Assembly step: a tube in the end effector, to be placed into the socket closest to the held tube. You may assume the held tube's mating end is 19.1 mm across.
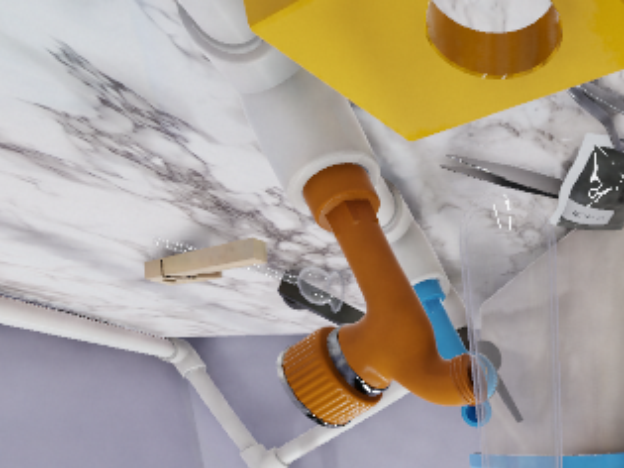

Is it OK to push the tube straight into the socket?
Not yet. Tilt the tube's back end 15 degrees closer to the camera, pivoting on its leading end. Move the tube 10 mm closer to the camera. Then slide it straight in.
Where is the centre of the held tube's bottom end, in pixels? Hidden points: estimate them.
(504, 188)
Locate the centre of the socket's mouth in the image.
(494, 33)
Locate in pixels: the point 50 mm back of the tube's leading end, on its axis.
(521, 443)
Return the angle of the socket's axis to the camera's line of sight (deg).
58 degrees
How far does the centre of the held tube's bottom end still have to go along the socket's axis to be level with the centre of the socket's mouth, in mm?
18 mm
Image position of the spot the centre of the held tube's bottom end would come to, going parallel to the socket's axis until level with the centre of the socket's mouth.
(496, 75)
